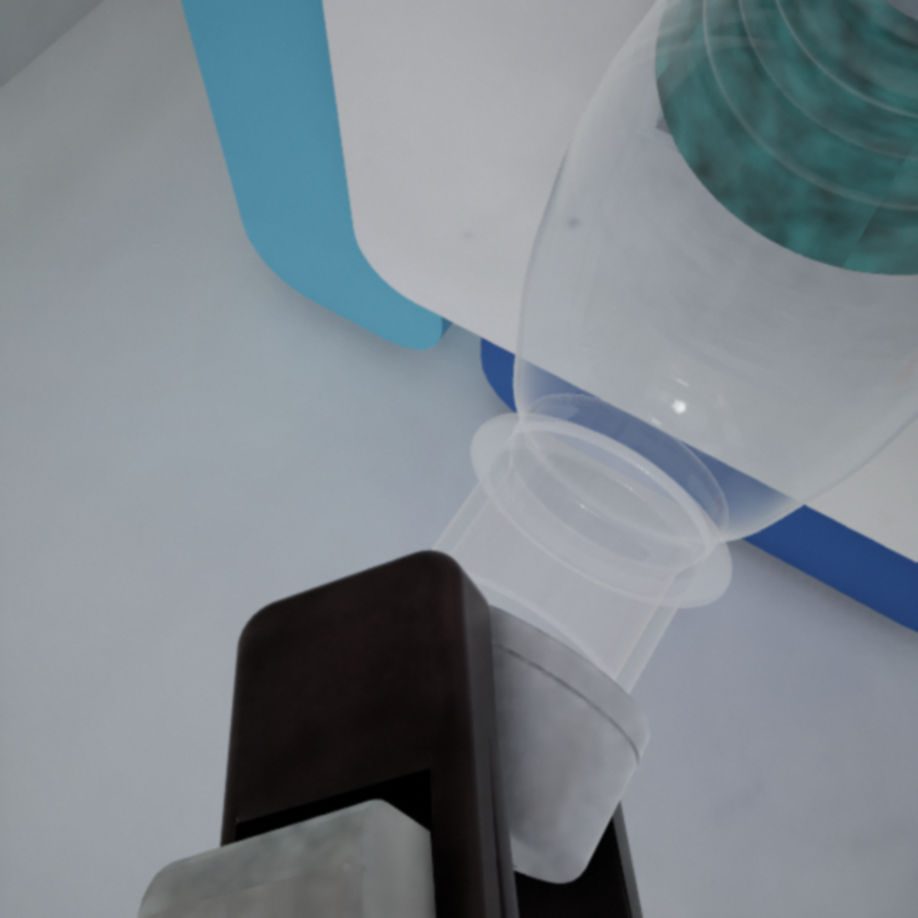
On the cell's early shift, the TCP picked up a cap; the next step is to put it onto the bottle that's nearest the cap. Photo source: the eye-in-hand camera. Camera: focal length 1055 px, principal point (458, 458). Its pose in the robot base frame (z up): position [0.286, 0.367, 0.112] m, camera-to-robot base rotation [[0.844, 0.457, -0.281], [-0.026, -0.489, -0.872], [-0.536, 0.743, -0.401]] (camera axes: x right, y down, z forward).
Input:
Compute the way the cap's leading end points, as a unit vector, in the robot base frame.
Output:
[-0.08, 0.02, -1.00]
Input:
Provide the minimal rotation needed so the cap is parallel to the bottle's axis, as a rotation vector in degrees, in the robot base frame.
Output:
[-1, -5, 0]
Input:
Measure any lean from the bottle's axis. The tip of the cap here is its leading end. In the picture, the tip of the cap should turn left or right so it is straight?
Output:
right
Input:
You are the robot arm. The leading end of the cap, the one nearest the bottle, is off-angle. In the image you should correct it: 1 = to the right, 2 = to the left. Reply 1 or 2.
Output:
1
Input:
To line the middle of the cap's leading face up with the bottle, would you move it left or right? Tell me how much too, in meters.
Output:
0.0003 m left
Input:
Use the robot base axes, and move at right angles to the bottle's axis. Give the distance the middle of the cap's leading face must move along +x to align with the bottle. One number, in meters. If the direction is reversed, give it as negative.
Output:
-0.0003
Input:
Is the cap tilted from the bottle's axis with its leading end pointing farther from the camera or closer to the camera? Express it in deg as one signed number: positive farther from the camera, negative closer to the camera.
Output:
0
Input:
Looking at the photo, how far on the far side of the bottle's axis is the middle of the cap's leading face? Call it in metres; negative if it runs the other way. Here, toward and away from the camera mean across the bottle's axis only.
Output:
0.0003
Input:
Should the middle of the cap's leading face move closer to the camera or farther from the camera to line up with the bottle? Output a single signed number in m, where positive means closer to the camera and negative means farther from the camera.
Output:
0.0003
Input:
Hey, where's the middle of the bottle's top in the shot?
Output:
(514, 641)
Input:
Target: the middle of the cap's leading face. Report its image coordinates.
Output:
(504, 664)
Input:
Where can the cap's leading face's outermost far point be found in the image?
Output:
(484, 695)
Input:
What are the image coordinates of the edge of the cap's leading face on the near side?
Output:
(530, 623)
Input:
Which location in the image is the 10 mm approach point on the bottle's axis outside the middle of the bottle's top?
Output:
(463, 722)
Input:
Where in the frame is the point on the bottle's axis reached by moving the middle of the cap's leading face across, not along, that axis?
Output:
(502, 661)
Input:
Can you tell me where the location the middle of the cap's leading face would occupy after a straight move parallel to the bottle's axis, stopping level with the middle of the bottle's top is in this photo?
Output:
(516, 643)
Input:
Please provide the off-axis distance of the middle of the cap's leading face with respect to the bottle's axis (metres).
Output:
0.0004
